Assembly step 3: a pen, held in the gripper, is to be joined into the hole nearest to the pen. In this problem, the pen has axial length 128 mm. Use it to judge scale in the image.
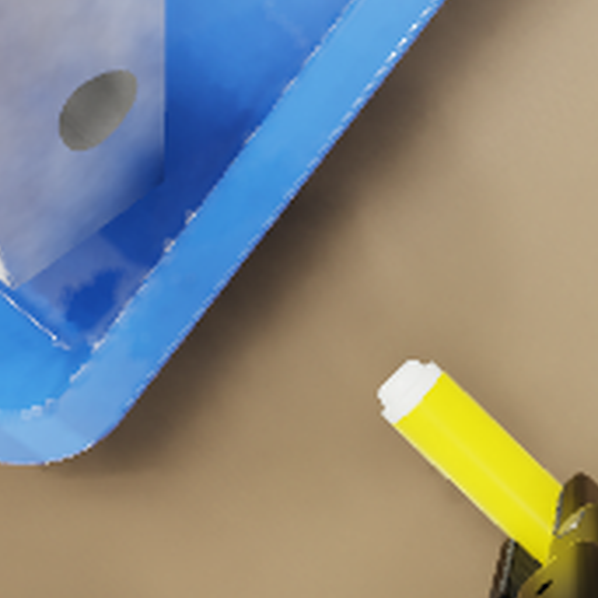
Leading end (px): (393, 376)
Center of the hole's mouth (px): (98, 110)
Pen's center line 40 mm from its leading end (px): (528, 505)
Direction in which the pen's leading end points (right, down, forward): [-0.72, -0.69, -0.11]
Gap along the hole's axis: 0.079 m
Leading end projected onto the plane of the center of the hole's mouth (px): (97, 119)
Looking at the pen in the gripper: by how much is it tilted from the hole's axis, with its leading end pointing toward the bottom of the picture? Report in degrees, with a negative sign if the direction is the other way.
-3
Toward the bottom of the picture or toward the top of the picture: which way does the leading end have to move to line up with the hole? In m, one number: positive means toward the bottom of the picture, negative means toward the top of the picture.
-0.001
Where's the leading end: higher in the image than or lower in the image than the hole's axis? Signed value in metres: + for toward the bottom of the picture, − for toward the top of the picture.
0.001
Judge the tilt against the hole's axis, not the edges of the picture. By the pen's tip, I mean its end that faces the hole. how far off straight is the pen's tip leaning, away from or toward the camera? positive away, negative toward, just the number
-3°
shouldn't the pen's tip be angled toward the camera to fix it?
no
